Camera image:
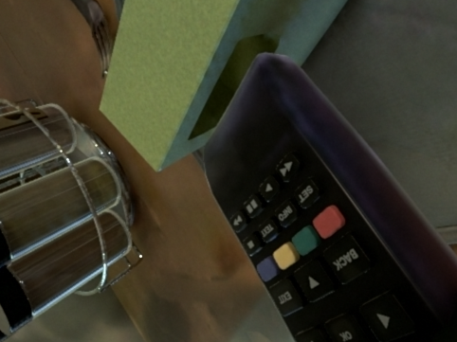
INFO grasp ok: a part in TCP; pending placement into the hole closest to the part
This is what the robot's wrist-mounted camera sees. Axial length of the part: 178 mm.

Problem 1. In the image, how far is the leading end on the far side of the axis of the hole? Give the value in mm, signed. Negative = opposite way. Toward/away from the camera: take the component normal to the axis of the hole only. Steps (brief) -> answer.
Leading end at x=242, y=100, hole at x=236, y=86
Gap along the axis ≈ 6.4 mm
Pushed straight in, it lands at x=228, y=87
Its miss has a component of 4.8 px nearer to the camera
Scale that way ≈ 1.03 px/mm
Offset = 4.8 / 1.03 = 4.7 mm
So: -4.7
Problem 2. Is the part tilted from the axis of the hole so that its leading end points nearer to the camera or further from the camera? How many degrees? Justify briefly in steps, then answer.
If it were straight, the part would be seen about 73° from end-on
It's seen about 62° from end-on
Its tail end leans 73 - 62 = 11° nearer to the camera, so its leading end points further from the camera
So: Further, 11°
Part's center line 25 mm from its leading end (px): x=285, y=164
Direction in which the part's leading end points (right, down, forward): [-0.52, -0.77, 0.37]
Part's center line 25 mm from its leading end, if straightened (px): x=299, y=156
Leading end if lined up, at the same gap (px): x=249, y=99
